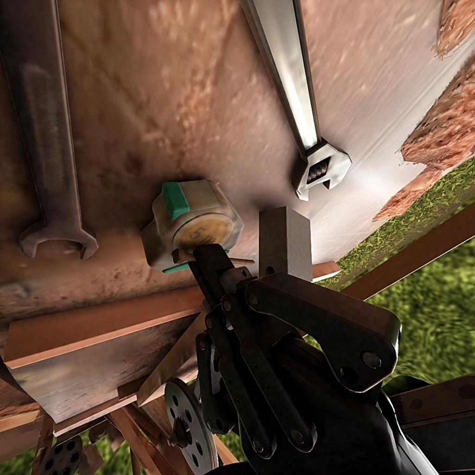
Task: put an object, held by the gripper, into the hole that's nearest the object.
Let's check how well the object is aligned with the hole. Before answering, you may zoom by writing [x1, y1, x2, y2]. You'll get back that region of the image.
[200, 220, 300, 320]
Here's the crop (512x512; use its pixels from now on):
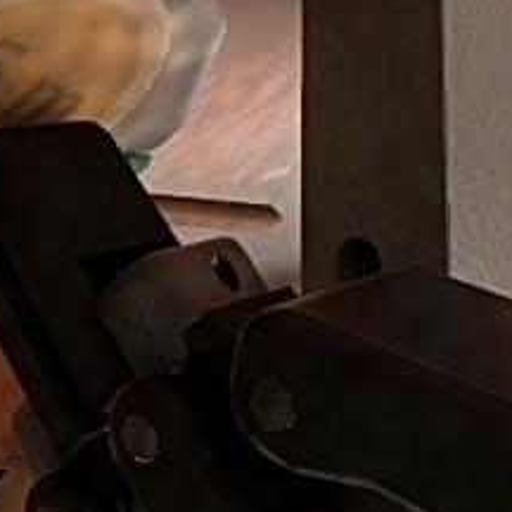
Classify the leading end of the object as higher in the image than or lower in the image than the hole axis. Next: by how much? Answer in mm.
Higher, 6.6 mm
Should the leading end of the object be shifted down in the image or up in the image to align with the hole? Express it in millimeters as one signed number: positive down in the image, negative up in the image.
6.6
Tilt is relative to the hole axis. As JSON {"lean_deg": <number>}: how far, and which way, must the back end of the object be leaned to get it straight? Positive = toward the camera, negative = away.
{"lean_deg": 11}
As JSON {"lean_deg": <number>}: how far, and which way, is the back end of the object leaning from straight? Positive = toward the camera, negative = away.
{"lean_deg": -11}
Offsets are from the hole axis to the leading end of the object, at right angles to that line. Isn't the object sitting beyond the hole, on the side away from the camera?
Yes
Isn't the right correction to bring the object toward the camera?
Yes
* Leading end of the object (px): (286, 220)
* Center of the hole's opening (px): (357, 264)
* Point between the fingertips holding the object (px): (16, 166)
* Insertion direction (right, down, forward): [0.64, 0.15, 0.75]
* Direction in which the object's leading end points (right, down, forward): [0.77, 0.14, 0.62]
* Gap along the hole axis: 19.1 mm
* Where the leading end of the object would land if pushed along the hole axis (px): (347, 226)
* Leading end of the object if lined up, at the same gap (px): (297, 261)
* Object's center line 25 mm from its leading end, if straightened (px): (190, 210)
